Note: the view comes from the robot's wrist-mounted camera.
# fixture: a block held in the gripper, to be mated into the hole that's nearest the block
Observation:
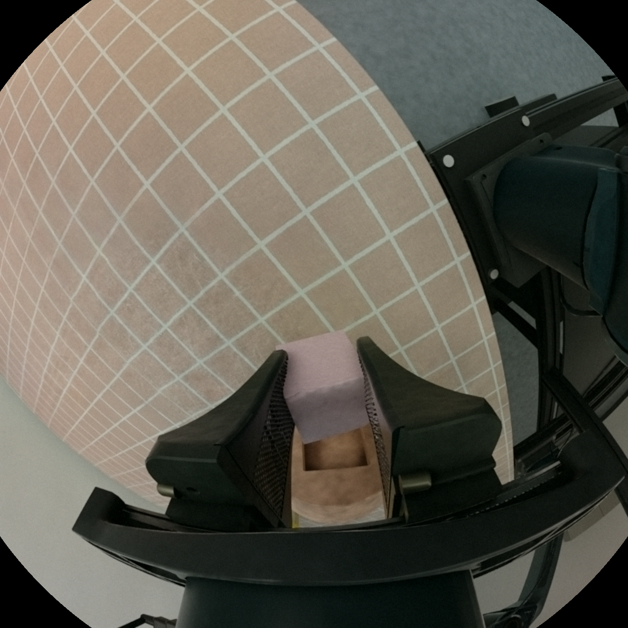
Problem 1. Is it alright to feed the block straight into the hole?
No. Swing the block's tail end 6 degrees to the right, pivoting on its leading end. Roll it 10 degrees clockwise, as seen from its tail end. Then push it straight in.
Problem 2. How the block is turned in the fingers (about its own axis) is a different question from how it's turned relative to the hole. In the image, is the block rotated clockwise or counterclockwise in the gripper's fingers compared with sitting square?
counterclockwise
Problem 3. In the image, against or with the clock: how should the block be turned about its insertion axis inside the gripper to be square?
with the clock
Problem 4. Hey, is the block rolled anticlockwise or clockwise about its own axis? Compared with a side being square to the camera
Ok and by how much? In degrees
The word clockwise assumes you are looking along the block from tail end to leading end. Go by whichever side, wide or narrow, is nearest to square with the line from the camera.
anticlockwise, 3 degrees
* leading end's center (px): x=329, y=408
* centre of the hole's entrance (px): x=333, y=440
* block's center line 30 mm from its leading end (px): x=318, y=362
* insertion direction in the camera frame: [0.10, 0.87, 0.48]
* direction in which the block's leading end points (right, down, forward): [0.20, 0.87, 0.45]
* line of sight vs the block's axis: 42 degrees
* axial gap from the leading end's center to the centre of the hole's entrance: 29 mm
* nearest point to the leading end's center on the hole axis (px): x=330, y=408
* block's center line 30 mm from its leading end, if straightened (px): x=325, y=362
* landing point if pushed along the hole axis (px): x=332, y=440
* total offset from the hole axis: 0 mm
